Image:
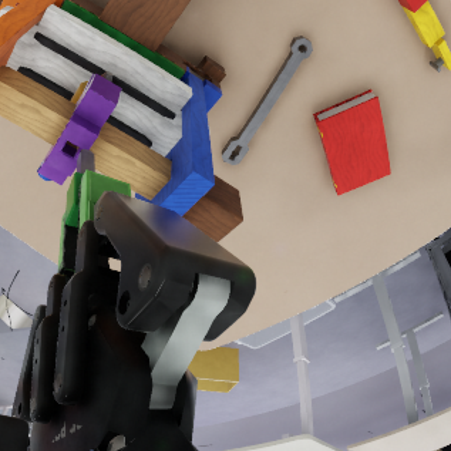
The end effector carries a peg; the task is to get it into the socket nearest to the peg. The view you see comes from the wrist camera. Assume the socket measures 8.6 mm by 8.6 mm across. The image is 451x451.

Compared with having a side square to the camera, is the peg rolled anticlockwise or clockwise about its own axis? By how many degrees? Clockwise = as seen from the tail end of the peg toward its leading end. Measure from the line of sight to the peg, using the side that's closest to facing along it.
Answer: Unclear from this view: somewhere between 30 degrees clockwise and 1 degree anticlockwise. I'd look again from closer, or from another side.
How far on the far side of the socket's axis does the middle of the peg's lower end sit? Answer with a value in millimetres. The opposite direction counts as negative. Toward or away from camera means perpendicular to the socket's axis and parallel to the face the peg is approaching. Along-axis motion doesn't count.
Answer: -4.7
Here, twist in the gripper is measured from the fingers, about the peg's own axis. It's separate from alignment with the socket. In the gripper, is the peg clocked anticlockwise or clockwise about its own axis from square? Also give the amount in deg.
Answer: Unclear from this view: probably between 15 degrees clockwise and 16 degrees anticlockwise. I'd look again from closer, or from another side.
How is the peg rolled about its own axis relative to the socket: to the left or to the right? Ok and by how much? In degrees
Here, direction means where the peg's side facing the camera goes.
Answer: Hard to tell from this view: probably between 27 degrees left and 3 degrees right. A closer look or another angle would help.
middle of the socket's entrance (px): [70, 150]
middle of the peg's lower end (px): [85, 152]
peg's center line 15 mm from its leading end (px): [85, 169]
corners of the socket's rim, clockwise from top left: [66, 140], [80, 148], [73, 159], [59, 151]
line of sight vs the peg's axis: 36 degrees
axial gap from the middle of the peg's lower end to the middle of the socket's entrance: 3.6 mm
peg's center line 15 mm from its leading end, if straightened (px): [79, 168]
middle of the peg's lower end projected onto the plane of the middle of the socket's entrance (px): [86, 149]
